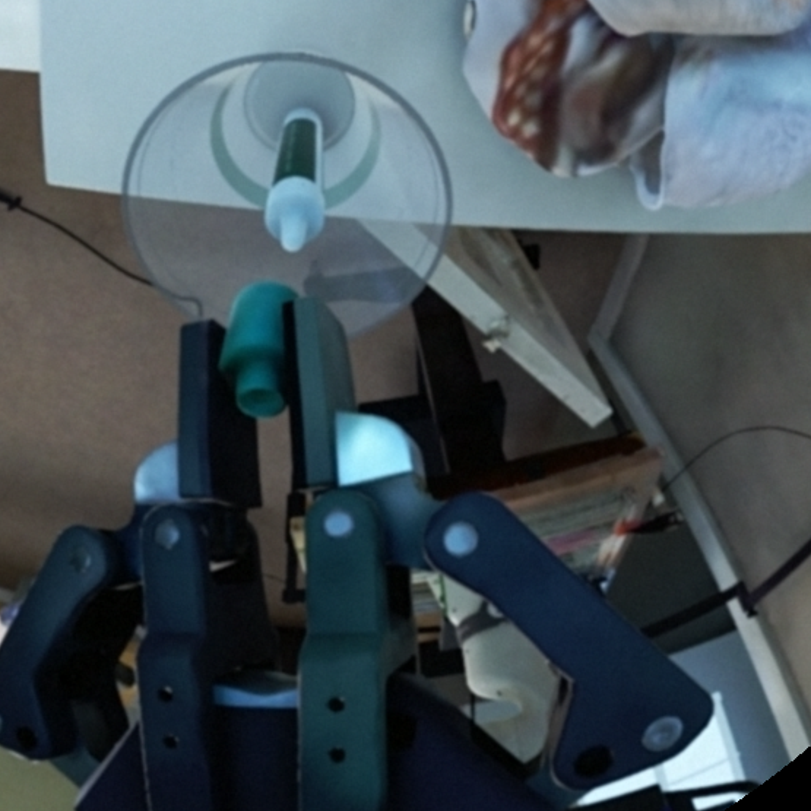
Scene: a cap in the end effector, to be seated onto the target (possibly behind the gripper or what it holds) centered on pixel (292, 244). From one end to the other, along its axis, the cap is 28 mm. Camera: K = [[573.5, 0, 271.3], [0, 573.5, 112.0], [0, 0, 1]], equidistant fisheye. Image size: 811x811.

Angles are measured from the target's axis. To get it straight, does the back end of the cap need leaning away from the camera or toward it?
Toward the camera
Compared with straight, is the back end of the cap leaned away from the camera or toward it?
Away from the camera
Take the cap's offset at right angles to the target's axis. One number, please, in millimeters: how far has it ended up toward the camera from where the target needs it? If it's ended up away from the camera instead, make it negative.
+1 mm
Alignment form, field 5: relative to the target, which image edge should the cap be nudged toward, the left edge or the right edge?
Right edge
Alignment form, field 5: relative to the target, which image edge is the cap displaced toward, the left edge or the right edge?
Left edge
